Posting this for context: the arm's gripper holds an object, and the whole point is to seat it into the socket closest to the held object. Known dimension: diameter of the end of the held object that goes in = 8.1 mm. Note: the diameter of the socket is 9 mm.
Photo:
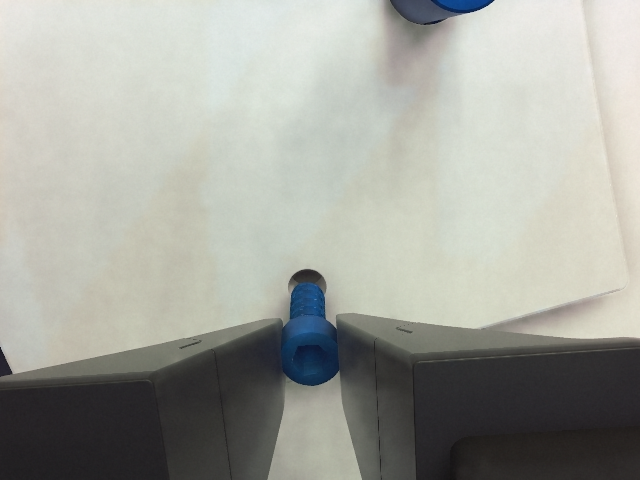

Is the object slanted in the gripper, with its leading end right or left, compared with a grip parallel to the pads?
left

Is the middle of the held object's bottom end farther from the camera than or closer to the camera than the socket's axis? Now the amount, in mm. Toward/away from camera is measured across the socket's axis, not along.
2 mm farther

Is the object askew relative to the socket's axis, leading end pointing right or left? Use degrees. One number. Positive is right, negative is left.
-0.6

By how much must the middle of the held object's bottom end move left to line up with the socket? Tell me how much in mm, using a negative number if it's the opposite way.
0

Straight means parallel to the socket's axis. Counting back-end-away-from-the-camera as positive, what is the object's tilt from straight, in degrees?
5.2 degrees

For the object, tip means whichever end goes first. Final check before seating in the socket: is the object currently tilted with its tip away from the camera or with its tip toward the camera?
It is tilted with its tip 5.2° toward the camera.

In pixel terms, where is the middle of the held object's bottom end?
[307, 297]

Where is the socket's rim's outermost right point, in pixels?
[326, 287]

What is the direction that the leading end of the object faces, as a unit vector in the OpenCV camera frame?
[-0.04, -0.37, 0.93]

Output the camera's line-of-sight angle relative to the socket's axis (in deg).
20.7

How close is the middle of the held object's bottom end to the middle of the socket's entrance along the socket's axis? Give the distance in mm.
2 mm

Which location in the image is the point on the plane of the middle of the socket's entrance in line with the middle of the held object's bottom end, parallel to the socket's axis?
[307, 293]
